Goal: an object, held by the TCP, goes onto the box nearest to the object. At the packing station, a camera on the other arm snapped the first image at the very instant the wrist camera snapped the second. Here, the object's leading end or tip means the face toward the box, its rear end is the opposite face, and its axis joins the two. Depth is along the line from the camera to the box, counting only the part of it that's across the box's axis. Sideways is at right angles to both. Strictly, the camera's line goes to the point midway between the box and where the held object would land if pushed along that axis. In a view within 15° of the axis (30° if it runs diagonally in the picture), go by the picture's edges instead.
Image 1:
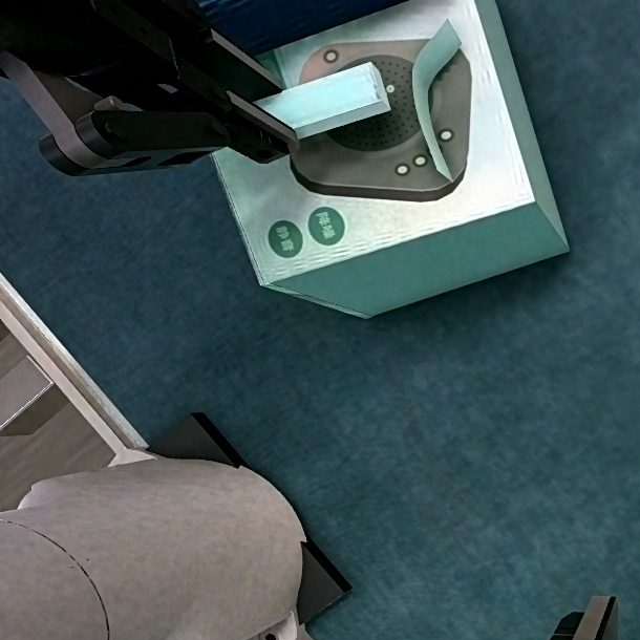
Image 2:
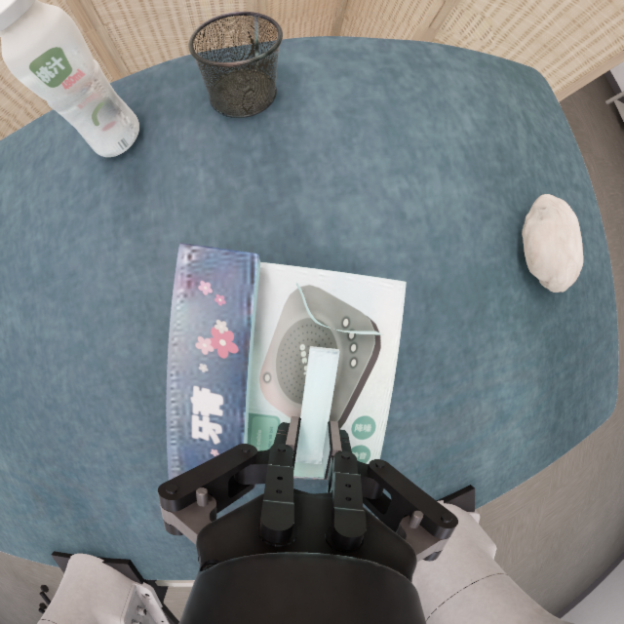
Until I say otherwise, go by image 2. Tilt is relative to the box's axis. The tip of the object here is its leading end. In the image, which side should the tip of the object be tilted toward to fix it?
Left
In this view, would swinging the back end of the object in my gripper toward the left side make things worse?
Yes
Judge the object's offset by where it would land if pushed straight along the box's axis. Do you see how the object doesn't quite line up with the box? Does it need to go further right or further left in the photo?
It needs to go further right.
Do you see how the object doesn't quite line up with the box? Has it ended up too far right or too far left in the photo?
It's ended up too far left.
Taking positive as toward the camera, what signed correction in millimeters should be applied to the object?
+6.9 mm
